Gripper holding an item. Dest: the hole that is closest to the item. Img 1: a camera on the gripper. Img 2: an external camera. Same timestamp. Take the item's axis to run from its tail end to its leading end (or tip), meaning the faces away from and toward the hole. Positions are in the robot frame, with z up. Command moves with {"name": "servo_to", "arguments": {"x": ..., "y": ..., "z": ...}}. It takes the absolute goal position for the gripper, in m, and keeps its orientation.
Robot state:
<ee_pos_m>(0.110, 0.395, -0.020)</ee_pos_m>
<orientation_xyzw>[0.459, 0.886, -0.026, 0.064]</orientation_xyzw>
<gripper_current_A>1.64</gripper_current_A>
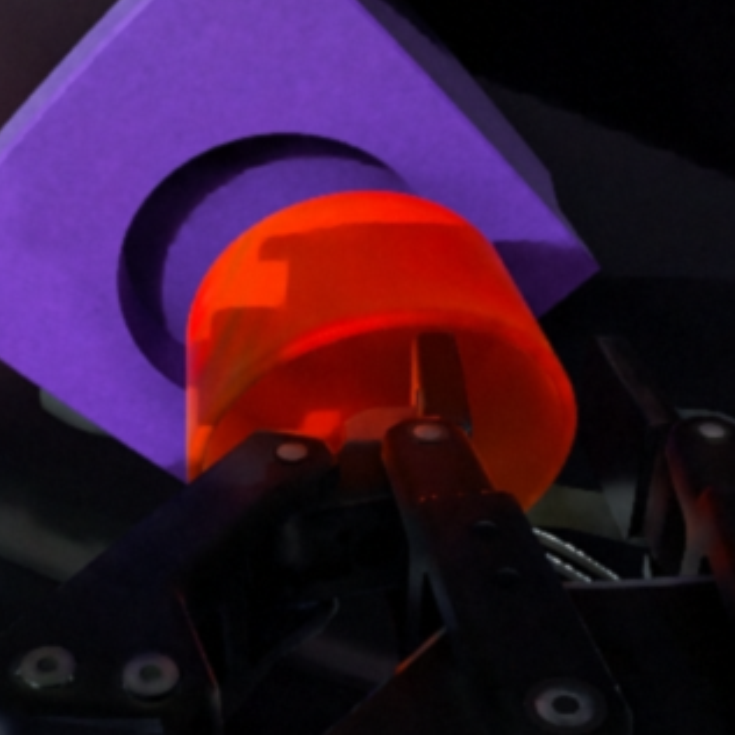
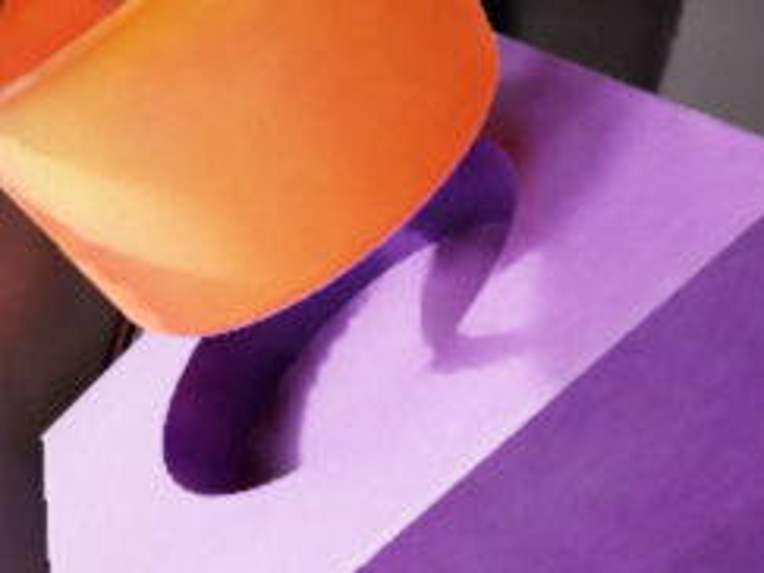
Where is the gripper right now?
(0.110, 0.395, -0.020)
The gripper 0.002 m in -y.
{"name": "servo_to", "arguments": {"x": 0.110, "y": 0.393, "z": -0.020}}
